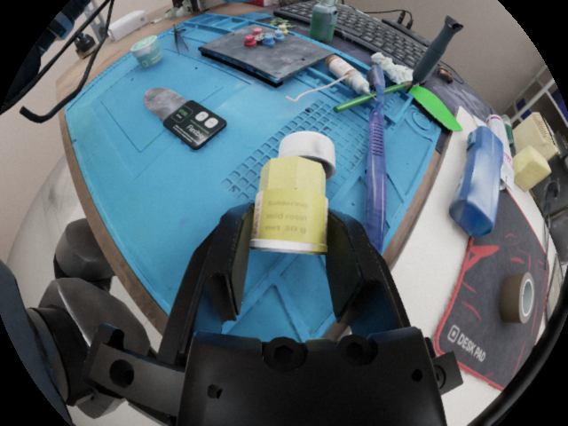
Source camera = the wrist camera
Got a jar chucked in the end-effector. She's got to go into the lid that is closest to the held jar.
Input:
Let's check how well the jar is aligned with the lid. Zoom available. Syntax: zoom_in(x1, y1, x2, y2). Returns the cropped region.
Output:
zoom_in(150, 30, 410, 290)
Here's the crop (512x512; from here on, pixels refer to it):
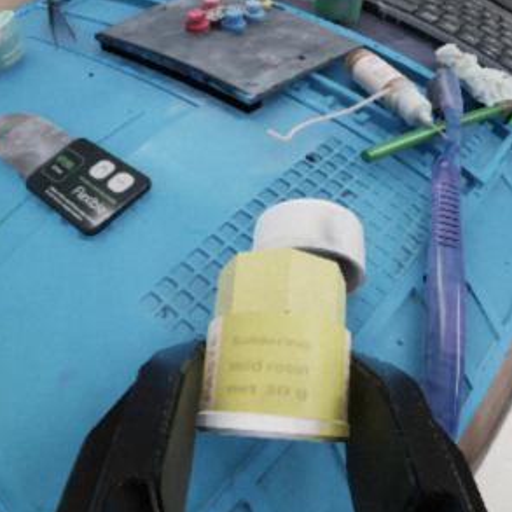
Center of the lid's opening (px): (307,278)
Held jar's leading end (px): (283,276)
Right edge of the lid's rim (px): (360,281)
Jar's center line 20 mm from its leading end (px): (277,357)
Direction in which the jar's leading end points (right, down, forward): [0.08, -0.98, 0.19]
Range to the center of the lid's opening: 12.3 cm
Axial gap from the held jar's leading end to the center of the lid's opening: 11.6 mm
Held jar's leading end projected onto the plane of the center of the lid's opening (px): (285,236)
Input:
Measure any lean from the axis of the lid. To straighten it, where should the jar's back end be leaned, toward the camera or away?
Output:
It should be leaned toward the camera.
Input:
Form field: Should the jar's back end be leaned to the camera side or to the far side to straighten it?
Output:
The back end should be leaned 6° to the camera side.
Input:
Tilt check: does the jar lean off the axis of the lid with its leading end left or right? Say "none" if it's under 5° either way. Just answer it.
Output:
none
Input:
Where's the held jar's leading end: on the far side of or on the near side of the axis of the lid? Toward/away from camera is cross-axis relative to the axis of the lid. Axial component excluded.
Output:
Near side
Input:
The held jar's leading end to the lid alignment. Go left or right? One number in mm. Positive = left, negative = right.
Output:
-6.4
